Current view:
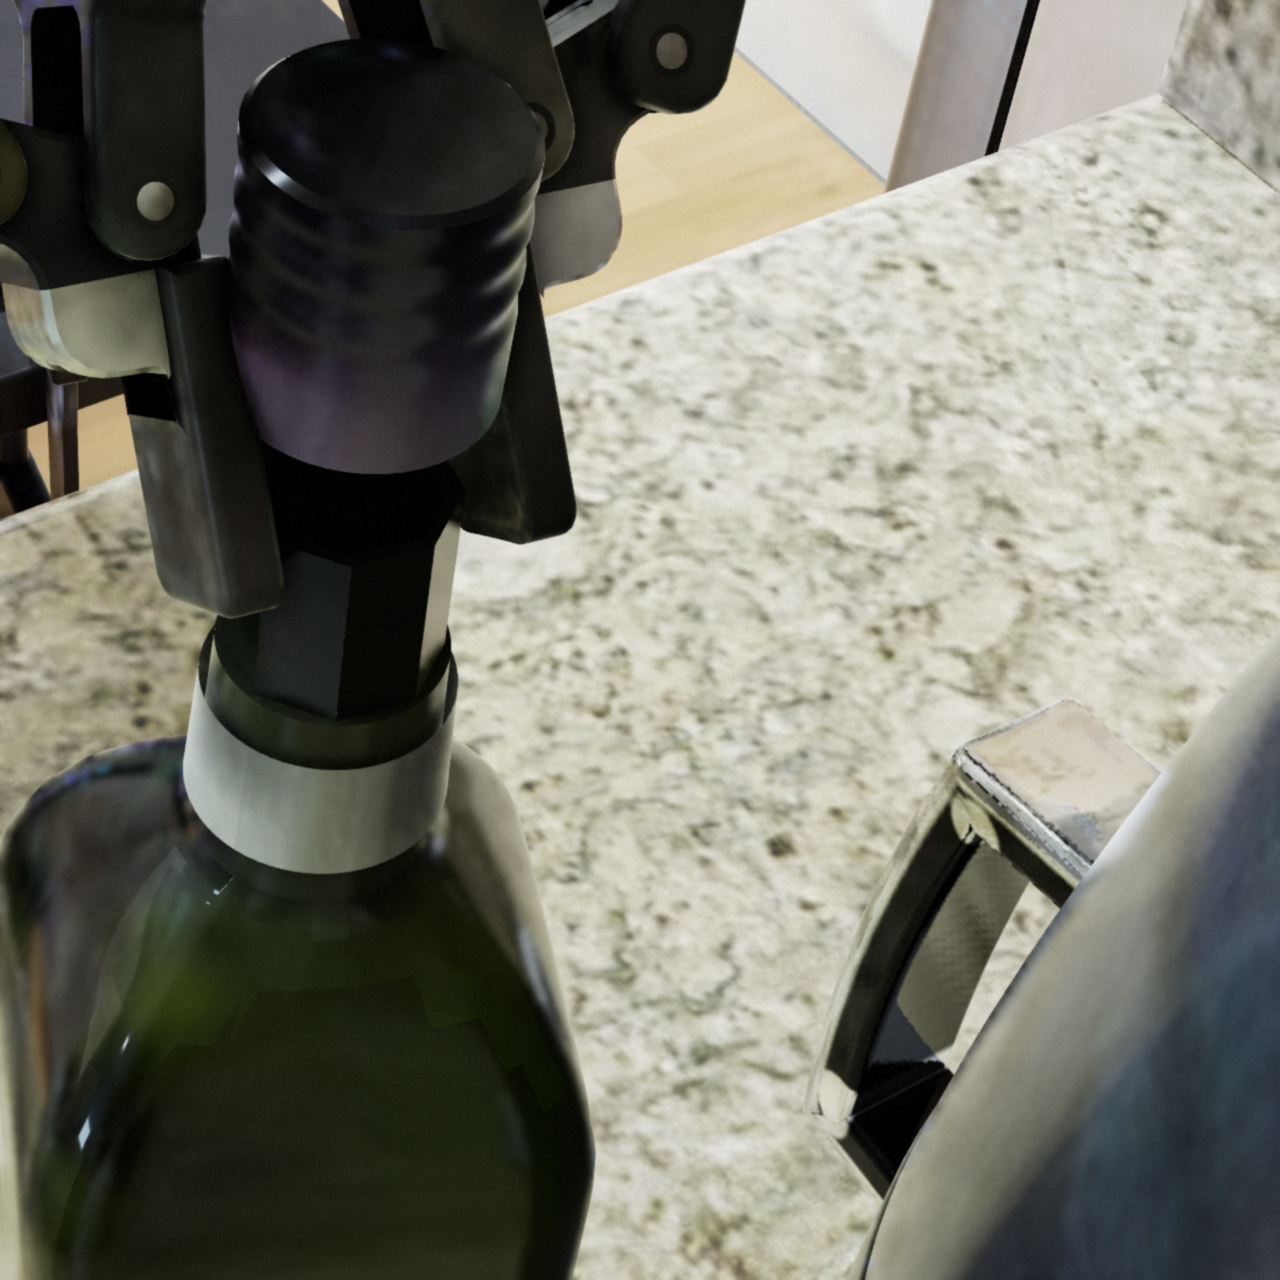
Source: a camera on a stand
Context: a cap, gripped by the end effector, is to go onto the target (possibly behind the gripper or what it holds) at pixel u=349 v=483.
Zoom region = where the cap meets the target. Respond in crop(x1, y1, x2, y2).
crop(0, 20, 770, 790)
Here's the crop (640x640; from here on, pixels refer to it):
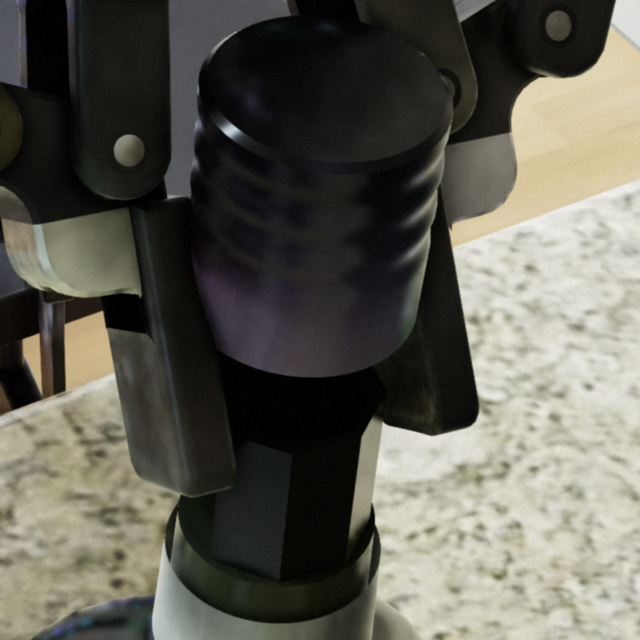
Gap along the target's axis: 13 mm
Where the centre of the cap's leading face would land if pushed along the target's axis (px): x=291, y=370
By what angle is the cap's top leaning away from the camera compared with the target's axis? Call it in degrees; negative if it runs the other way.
0
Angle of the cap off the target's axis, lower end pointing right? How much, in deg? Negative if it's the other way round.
-1
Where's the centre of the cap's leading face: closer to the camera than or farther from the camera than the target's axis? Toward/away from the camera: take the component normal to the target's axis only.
Farther
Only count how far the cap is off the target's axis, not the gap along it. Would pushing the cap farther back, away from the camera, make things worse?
Yes
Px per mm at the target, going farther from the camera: 5.2
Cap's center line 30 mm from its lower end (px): x=322, y=111
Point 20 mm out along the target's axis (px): x=301, y=271
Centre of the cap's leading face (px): x=299, y=295
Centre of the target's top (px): x=290, y=385
